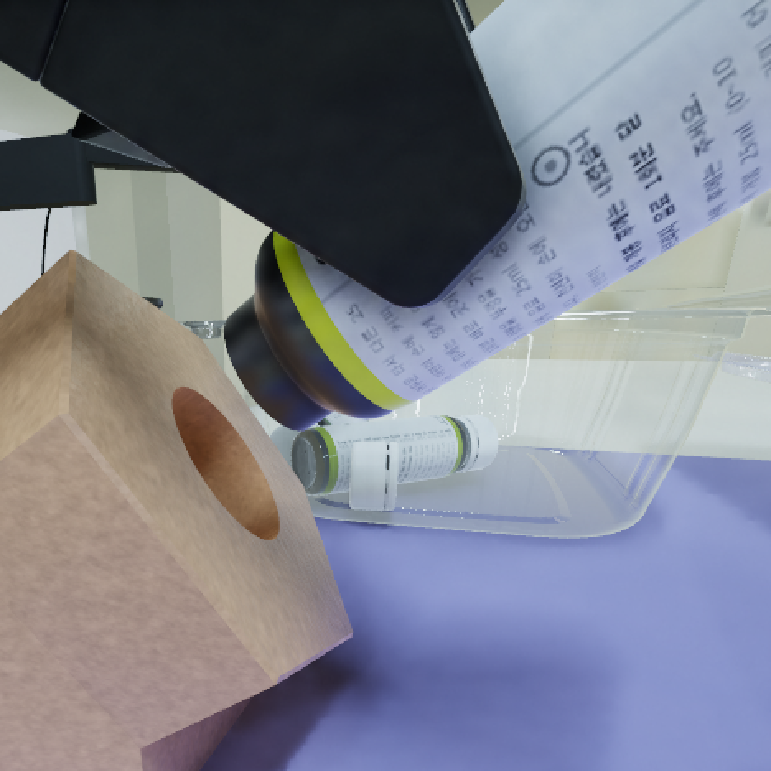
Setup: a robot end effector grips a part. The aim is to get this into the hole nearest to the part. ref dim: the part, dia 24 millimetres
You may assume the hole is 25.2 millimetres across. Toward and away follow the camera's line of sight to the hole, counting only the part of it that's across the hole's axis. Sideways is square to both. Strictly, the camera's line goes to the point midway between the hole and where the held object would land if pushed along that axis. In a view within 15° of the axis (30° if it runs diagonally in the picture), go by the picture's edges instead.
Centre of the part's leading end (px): [271, 371]
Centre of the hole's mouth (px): [230, 462]
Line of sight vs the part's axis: 65°
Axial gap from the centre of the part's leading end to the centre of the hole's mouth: 13 mm
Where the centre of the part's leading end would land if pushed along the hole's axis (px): [186, 431]
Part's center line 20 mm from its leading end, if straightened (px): [424, 264]

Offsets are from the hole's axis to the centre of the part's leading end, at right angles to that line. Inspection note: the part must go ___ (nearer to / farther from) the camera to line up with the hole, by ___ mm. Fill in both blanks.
Farther from, 8 mm

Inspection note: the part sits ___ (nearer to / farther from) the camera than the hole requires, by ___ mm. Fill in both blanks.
Nearer to, 8 mm

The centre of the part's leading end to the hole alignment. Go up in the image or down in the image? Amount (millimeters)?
7 mm down

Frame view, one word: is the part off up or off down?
up

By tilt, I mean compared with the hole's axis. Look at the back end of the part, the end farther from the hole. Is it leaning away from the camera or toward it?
Toward it

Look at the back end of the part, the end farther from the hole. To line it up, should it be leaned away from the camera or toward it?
Away
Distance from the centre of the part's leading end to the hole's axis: 10 mm
